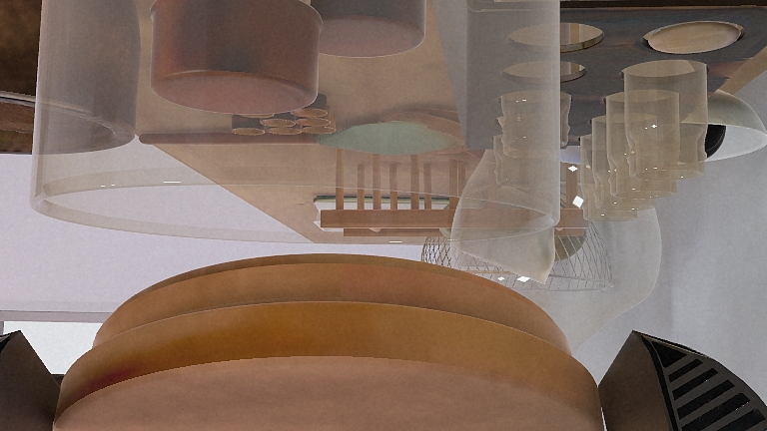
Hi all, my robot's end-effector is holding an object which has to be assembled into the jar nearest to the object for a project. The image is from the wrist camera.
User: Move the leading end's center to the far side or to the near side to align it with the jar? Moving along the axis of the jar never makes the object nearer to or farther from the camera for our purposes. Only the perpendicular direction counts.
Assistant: near side

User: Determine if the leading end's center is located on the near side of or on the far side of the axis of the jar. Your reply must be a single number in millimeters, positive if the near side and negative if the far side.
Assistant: -9

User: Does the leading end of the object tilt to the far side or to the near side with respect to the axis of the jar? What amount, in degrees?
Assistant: far side, 25 deg

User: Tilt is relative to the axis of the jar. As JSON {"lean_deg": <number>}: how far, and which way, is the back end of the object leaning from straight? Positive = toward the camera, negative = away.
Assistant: {"lean_deg": 25}

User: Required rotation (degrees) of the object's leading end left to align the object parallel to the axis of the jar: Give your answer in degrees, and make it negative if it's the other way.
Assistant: 0
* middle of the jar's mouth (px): [302, 221]
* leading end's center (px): [335, 360]
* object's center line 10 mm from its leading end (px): [334, 408]
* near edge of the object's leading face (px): [344, 251]
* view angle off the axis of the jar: 84 deg
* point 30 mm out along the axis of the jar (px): [297, 378]
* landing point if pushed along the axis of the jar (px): [338, 227]
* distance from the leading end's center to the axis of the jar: 12 mm
